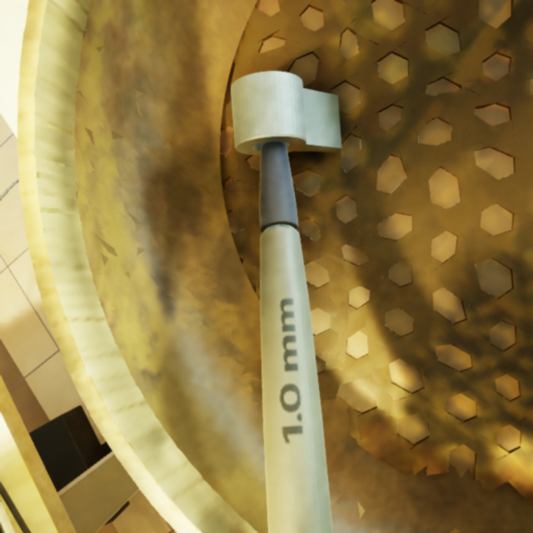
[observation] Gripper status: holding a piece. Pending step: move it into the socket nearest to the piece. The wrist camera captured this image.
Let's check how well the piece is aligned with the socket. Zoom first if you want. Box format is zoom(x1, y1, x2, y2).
zoom(210, 120, 340, 250)
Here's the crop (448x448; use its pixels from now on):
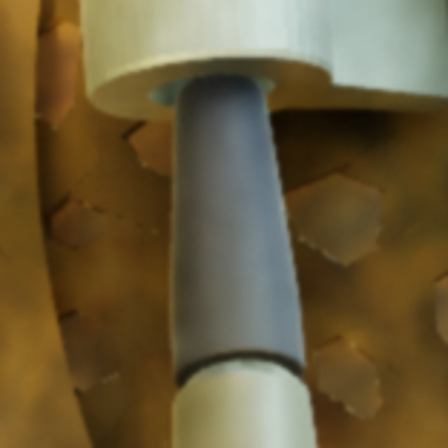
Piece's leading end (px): [219, 97]

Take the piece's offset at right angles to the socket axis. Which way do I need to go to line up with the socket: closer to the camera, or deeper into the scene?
Deeper into the scene.

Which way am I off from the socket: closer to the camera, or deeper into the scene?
Closer to the camera.
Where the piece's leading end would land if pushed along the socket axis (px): [218, 83]
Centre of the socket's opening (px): [211, 91]

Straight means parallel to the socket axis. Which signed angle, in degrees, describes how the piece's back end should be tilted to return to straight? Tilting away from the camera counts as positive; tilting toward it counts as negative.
+21°

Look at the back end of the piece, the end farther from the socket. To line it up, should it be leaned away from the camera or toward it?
Away
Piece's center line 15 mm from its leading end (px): [232, 268]
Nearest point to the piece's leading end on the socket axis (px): [212, 105]
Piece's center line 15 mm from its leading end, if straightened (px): [234, 290]
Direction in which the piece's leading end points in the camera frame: [-0.06, -0.94, 0.34]
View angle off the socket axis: 76°
